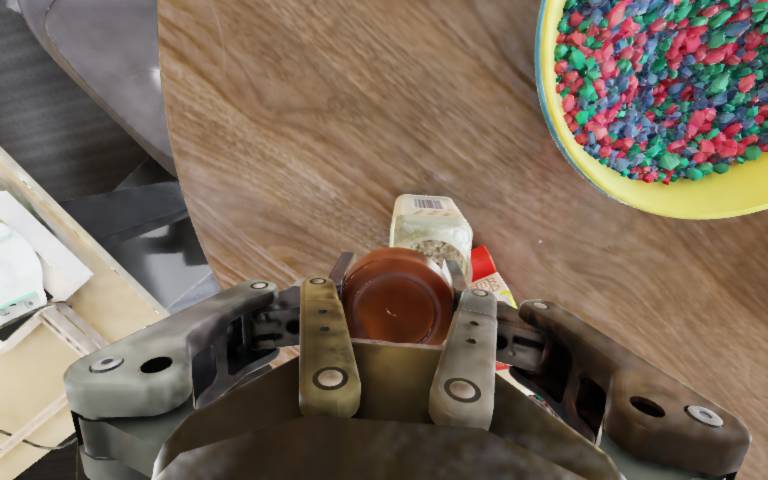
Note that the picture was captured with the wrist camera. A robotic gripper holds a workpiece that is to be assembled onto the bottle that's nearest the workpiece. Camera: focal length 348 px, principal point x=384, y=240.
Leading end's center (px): x=396, y=299
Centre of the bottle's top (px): x=431, y=274
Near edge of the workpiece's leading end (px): x=392, y=246
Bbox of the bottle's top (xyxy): [390, 236, 472, 311]
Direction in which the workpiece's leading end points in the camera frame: [0.05, -0.29, 0.95]
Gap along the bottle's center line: 24.3 mm
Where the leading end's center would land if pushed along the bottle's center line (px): x=397, y=276
